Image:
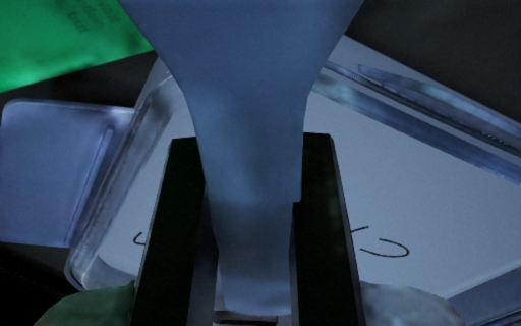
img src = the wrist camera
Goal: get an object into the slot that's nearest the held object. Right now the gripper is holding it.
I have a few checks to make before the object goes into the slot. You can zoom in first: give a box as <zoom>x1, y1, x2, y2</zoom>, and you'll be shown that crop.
<zoom>190, 136, 380, 326</zoom>
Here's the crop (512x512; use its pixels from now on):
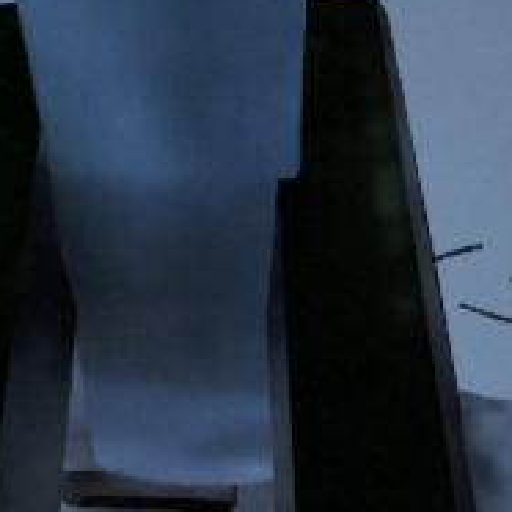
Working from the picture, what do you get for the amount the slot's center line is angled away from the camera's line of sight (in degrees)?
7 degrees
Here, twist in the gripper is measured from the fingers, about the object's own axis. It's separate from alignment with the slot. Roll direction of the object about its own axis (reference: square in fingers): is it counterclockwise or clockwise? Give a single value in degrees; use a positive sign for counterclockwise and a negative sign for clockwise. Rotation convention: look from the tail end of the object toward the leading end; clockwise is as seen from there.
-4
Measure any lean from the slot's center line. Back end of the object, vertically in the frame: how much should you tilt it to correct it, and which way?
5°, down
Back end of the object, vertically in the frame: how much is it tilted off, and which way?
5°, up
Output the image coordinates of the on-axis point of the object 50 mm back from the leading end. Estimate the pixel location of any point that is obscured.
(178, 319)
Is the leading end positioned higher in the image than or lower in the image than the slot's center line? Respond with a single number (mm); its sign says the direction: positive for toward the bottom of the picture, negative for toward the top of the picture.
-0.8
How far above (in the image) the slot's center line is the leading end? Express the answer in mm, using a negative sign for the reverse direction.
0.8
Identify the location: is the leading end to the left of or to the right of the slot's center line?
Right
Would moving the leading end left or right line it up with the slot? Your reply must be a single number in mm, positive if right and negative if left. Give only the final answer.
-4.7
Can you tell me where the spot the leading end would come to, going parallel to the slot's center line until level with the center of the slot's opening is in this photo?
(191, 482)
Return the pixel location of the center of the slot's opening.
(148, 490)
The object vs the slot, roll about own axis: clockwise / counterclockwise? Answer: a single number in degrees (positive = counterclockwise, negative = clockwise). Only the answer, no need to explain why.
-1
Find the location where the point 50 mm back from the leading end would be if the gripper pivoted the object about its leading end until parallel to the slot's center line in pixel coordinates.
(182, 380)
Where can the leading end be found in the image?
(190, 472)
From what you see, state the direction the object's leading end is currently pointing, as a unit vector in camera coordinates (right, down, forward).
[0.02, 0.47, 0.88]
